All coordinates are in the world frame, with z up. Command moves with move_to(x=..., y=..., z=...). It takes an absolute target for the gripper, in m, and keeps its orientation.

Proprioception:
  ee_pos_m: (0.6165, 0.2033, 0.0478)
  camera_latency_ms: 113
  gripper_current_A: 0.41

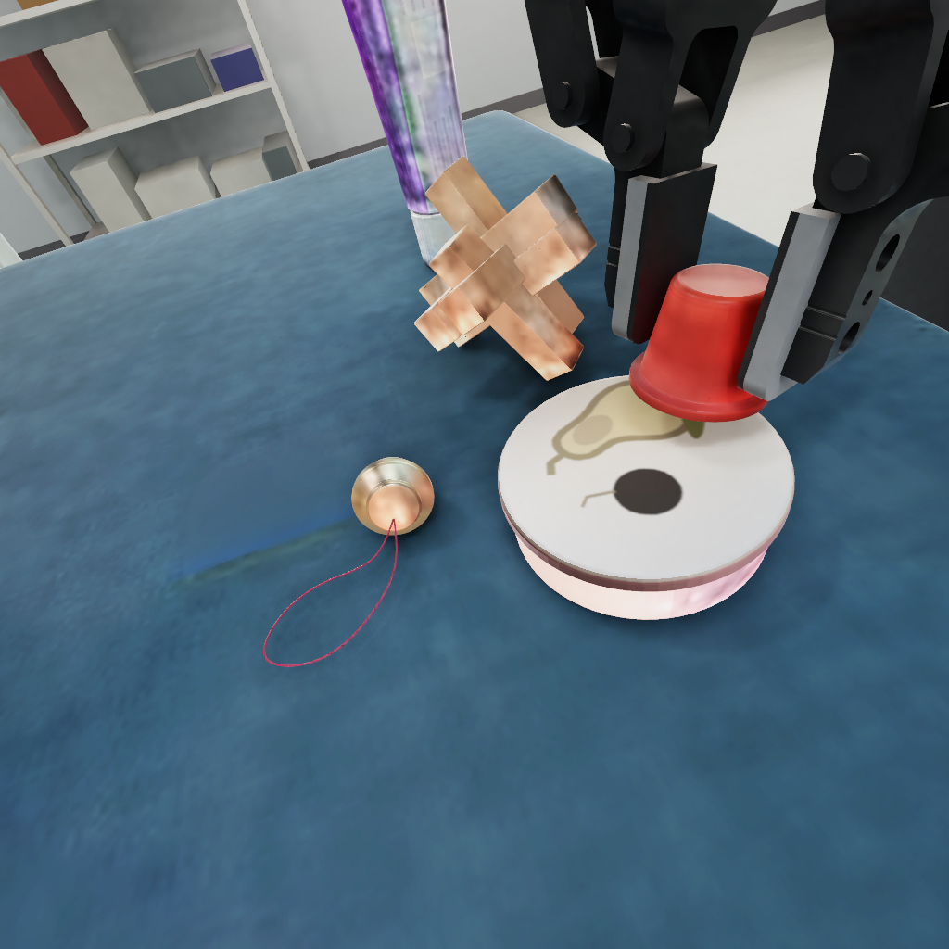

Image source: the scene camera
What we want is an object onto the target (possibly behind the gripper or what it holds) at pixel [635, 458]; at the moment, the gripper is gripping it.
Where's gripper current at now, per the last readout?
0.41 A
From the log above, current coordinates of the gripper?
(0.6165, 0.2033, 0.0478)
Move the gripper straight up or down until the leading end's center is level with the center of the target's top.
move_to(x=0.6165, y=0.2033, z=0.0373)
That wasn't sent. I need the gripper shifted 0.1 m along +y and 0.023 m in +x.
move_to(x=0.6395, y=0.3033, z=0.0478)
